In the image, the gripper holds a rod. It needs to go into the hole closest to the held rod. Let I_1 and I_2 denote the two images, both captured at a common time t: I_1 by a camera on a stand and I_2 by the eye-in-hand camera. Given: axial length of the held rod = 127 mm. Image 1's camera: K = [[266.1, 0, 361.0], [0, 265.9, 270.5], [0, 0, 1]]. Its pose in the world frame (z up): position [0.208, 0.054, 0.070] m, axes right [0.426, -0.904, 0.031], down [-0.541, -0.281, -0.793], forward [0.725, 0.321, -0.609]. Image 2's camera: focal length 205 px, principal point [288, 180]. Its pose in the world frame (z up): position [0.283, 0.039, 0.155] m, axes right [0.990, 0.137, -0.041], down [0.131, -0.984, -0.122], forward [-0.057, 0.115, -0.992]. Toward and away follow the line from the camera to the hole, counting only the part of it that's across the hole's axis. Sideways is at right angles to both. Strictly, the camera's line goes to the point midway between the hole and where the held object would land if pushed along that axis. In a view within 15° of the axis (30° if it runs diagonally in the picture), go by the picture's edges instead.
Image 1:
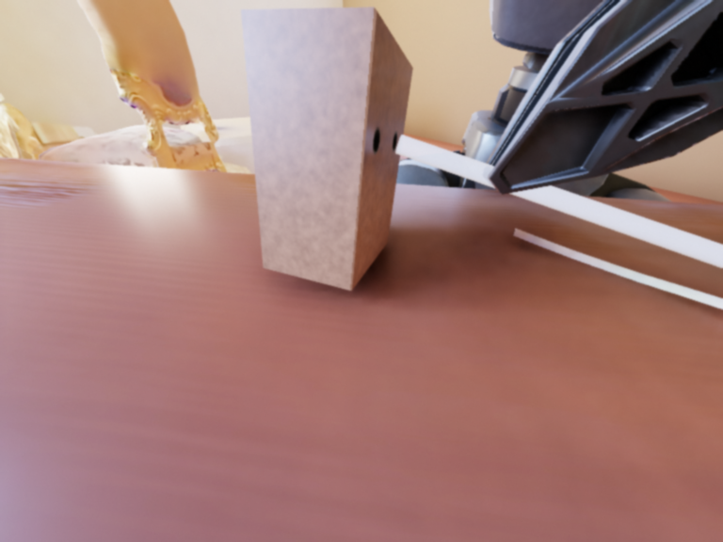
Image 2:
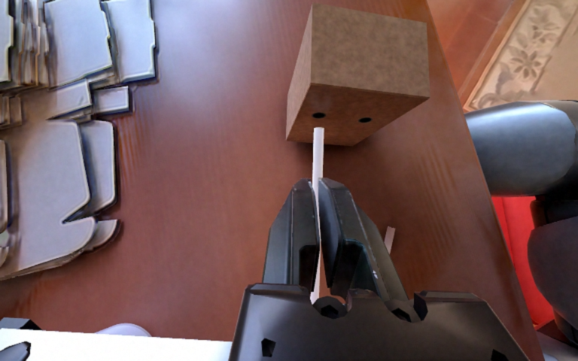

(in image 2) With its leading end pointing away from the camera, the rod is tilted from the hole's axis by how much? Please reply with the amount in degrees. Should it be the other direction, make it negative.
-12

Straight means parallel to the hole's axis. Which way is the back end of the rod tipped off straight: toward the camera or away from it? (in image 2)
The back end is tipped away from the camera.

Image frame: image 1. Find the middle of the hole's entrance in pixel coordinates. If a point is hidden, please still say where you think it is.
[376, 141]

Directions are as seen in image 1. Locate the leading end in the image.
[398, 144]

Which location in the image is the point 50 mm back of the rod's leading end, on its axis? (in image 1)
[570, 203]

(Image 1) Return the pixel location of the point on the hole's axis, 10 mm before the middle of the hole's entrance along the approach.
[409, 144]

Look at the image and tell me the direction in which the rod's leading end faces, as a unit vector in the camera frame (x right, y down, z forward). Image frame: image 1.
[-0.92, -0.37, 0.11]

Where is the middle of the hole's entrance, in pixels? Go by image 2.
[318, 115]

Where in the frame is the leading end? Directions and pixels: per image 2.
[318, 128]

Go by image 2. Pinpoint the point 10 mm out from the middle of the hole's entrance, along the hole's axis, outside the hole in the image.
[318, 134]

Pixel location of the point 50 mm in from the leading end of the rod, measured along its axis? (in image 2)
[316, 223]

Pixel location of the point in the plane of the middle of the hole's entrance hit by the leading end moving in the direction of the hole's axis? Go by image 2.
[319, 115]

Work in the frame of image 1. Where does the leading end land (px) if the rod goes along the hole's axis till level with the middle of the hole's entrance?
[376, 141]

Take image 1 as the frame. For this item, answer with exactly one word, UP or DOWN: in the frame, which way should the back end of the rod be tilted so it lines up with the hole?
UP

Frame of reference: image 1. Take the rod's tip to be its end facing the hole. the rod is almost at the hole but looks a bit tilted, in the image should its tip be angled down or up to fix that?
its tip should be angled down.

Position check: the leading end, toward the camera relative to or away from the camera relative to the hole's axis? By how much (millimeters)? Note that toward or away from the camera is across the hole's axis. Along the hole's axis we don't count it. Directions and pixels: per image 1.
away, 0.2 mm
